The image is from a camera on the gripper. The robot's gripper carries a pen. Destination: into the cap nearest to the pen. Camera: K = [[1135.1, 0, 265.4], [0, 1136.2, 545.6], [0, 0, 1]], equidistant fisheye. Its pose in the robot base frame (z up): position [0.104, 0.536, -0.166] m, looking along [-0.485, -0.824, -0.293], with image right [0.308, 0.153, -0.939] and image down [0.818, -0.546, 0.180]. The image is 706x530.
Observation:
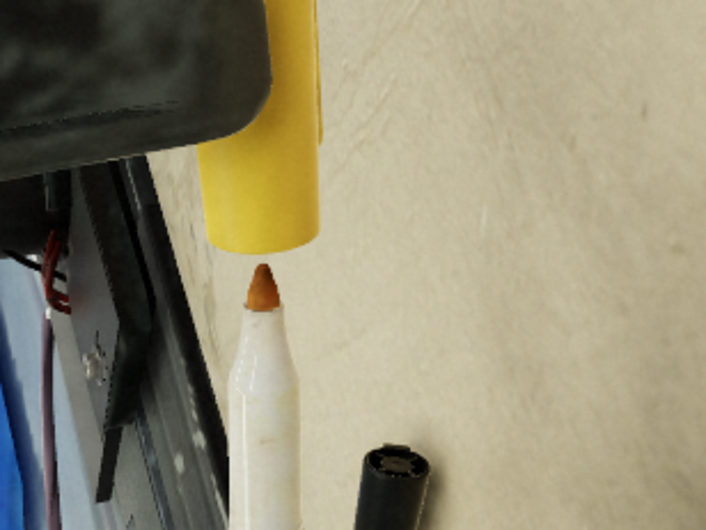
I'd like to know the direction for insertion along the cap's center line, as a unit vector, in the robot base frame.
[-0.36, 0.93, 0.11]
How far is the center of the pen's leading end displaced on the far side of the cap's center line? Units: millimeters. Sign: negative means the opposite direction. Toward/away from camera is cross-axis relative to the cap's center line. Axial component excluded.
8
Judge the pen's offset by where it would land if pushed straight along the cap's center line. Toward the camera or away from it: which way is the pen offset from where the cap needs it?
Away
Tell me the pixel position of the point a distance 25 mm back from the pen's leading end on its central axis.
(265, 473)
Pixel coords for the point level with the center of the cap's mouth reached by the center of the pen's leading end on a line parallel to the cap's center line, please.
(258, 202)
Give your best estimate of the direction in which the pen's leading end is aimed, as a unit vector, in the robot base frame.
[-0.42, 0.91, 0.02]
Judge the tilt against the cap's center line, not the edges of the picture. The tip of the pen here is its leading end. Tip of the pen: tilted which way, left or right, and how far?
4° to the right
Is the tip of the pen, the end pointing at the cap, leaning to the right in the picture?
Yes
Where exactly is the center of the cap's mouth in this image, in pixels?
(263, 231)
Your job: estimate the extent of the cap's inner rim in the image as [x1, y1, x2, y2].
[215, 213, 313, 251]
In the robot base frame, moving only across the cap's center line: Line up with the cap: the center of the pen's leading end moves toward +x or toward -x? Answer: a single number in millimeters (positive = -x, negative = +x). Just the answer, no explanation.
-7
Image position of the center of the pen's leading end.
(263, 264)
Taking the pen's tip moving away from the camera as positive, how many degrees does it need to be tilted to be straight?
-5°
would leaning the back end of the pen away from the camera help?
yes
